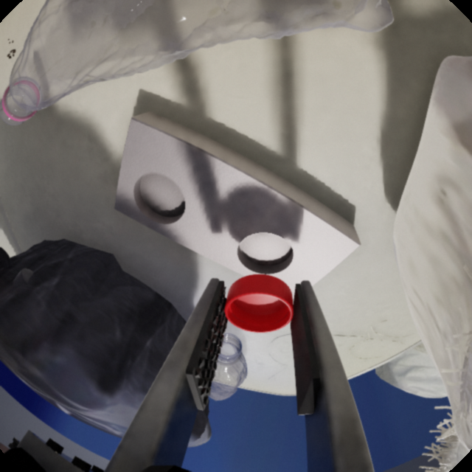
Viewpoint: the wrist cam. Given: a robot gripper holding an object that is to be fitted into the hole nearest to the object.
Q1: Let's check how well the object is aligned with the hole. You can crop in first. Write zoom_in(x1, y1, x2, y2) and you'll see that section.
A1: zoom_in(200, 190, 340, 330)
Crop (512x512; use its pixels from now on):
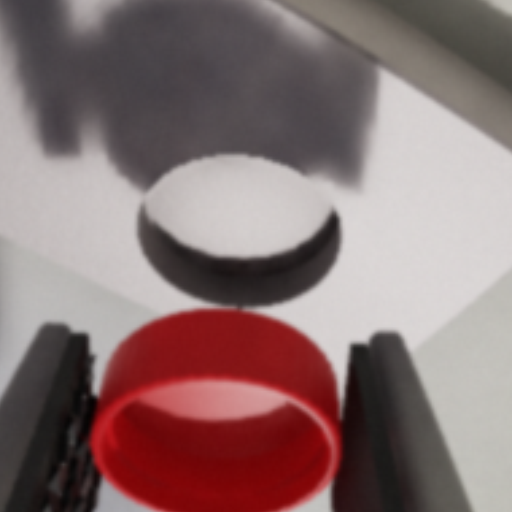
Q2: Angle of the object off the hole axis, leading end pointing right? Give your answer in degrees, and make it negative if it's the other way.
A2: -3
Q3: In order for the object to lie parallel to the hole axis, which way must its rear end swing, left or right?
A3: Left
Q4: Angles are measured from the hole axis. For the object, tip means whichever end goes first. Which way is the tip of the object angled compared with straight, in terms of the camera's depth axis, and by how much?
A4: Away from the camera, 5°
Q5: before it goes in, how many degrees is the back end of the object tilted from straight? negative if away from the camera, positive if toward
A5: +5°
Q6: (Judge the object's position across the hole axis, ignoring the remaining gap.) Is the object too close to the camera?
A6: No.
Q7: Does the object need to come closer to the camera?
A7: Yes.
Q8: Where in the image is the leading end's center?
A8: (220, 388)
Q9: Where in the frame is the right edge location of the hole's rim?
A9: (340, 249)
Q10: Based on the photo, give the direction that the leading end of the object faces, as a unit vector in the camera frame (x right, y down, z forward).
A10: [0.13, -0.55, 0.83]
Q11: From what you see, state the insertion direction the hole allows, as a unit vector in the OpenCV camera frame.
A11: [0.18, -0.61, 0.77]
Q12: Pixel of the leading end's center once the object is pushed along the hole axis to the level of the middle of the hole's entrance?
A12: (238, 248)
